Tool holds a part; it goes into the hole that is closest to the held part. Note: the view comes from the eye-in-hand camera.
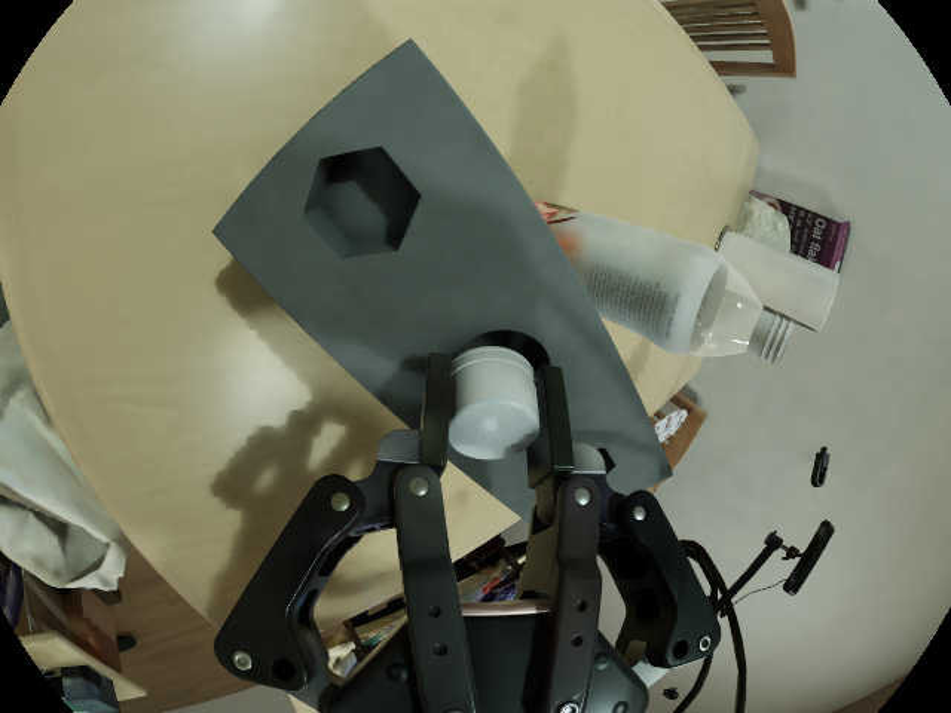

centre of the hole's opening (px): [500, 373]
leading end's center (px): [488, 382]
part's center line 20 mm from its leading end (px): [492, 426]
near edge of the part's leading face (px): [483, 345]
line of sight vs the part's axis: 44 degrees
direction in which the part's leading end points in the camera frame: [-0.04, -0.64, 0.77]
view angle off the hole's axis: 38 degrees
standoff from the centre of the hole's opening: 3.4 mm
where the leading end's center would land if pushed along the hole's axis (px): [487, 376]
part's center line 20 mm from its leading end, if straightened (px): [491, 422]
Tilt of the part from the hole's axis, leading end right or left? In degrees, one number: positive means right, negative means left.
0
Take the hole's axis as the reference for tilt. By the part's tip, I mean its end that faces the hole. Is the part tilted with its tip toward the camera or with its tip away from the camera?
It's tilted 5° with its tip toward the camera.
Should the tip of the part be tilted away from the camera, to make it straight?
Yes
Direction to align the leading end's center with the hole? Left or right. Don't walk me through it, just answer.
right
